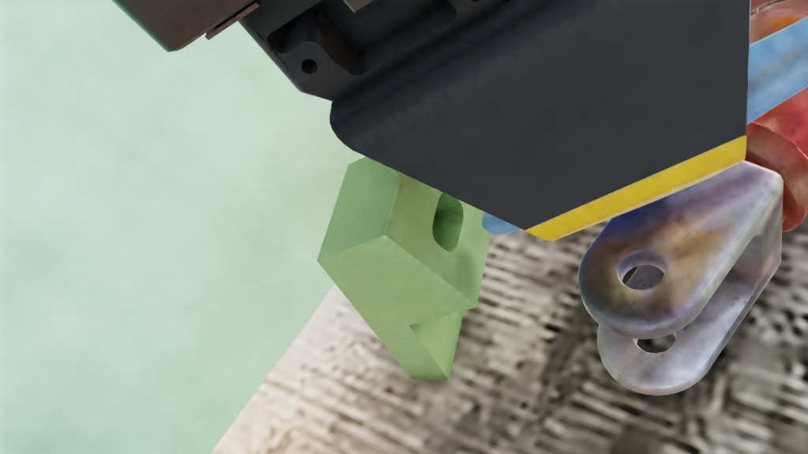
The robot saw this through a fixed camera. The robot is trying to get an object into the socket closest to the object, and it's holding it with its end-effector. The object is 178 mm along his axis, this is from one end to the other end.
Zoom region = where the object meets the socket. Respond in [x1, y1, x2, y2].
[390, 150, 540, 300]
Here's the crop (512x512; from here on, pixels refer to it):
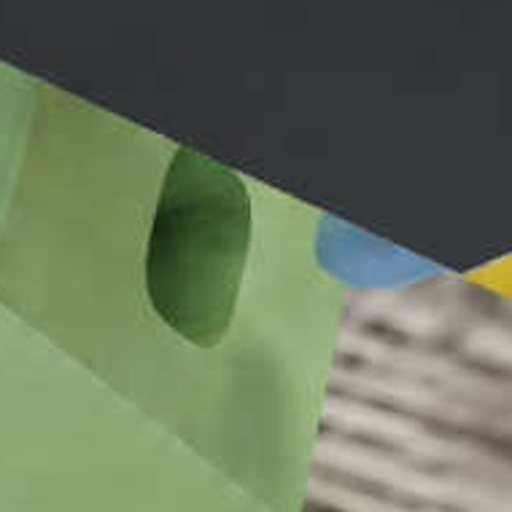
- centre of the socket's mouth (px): (199, 243)
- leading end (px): (319, 261)
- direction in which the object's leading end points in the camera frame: [-0.77, 0.44, 0.47]
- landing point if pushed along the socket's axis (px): (266, 279)
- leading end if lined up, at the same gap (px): (252, 224)
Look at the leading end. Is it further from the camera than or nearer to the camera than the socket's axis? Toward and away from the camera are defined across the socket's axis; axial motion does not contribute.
further
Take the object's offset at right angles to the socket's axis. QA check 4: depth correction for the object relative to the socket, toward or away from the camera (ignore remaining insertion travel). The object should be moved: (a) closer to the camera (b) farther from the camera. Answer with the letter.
a
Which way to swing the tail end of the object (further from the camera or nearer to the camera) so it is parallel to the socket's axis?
nearer
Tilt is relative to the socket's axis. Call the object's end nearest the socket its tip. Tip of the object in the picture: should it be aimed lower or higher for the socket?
higher
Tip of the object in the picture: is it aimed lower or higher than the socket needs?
lower
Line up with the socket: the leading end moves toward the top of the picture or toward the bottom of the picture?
up
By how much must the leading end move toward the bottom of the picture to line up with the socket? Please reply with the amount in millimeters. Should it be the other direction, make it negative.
-4
